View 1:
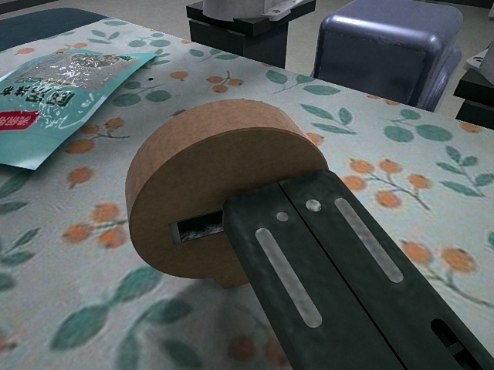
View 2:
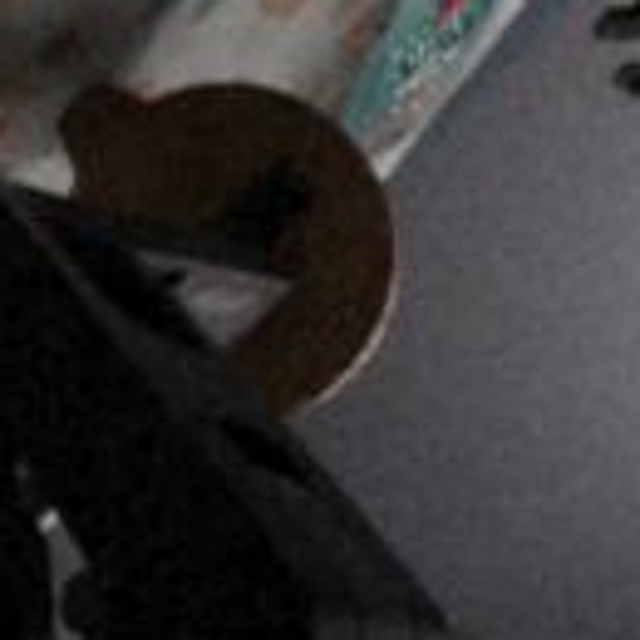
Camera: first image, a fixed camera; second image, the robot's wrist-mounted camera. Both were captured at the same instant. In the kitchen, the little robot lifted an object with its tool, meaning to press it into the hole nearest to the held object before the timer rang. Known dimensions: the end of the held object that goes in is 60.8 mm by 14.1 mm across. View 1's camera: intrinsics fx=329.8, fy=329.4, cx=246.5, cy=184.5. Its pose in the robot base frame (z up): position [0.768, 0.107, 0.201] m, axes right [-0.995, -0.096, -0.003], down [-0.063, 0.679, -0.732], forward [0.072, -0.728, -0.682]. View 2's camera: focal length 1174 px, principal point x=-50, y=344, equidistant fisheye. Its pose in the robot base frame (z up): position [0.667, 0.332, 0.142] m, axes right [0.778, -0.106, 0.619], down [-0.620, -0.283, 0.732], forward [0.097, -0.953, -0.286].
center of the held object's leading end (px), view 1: x=275, y=191
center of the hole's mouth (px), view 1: x=238, y=217
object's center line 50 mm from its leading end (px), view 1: x=333, y=278
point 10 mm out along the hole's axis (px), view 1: x=244, y=231
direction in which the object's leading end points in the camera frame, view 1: [-0.42, -0.70, 0.58]
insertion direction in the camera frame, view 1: [-0.33, -0.64, 0.69]
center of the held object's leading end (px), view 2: x=212, y=333
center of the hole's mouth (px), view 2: x=220, y=252
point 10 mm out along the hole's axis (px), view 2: x=213, y=250
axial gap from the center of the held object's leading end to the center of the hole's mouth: 5 mm
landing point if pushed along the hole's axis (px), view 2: x=215, y=333
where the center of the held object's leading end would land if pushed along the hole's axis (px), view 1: x=271, y=185

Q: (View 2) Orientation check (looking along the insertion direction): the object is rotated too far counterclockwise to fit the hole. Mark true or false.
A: False

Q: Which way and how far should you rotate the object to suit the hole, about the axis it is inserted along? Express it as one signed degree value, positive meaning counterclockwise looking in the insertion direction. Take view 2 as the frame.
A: +2°

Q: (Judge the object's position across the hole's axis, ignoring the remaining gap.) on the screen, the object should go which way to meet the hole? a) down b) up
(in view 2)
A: b

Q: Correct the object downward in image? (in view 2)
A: No

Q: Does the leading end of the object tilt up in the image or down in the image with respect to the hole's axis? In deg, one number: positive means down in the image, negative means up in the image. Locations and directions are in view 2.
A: 1

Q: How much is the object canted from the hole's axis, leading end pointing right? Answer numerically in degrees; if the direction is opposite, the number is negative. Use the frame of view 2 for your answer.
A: 9
